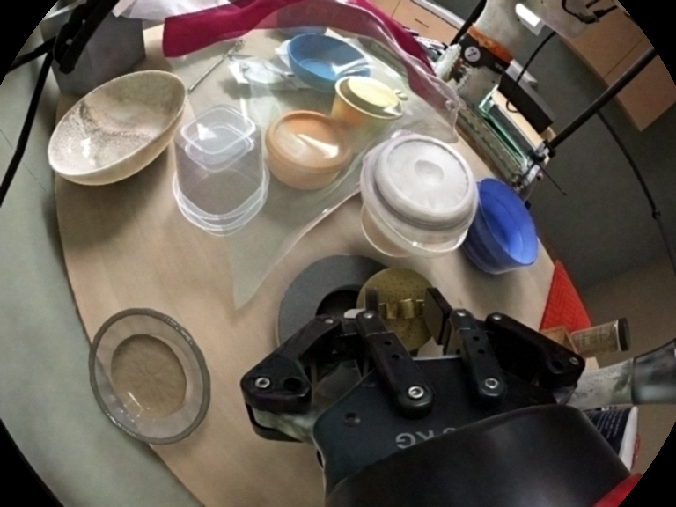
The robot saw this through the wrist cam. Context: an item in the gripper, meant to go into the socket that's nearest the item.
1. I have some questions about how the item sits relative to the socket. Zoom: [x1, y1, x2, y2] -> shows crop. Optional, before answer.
[250, 180, 490, 420]
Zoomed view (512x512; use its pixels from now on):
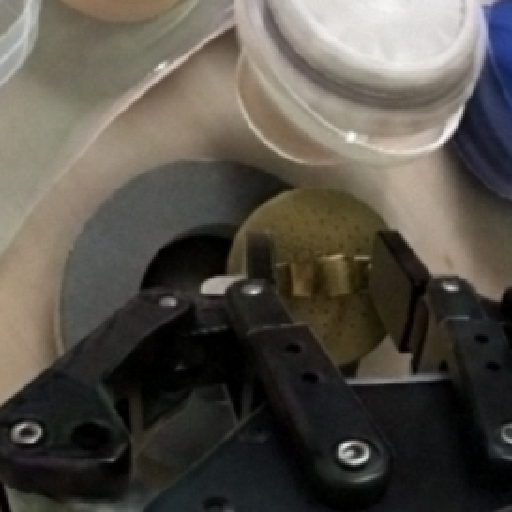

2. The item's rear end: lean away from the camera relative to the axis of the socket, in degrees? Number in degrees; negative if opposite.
-21

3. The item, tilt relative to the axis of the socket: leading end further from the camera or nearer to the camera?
further

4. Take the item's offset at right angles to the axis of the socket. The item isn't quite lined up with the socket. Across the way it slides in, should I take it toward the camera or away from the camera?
toward
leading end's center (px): [317, 278]
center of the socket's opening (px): [228, 312]
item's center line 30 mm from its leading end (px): [338, 268]
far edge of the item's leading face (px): [398, 247]
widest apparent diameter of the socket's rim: 182 px
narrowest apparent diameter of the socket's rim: 168 px
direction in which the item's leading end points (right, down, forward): [0.04, 0.30, 0.95]
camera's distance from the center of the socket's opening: 18.1 cm
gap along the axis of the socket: 16.1 mm
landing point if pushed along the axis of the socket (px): [293, 286]
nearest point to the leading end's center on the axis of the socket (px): [248, 306]
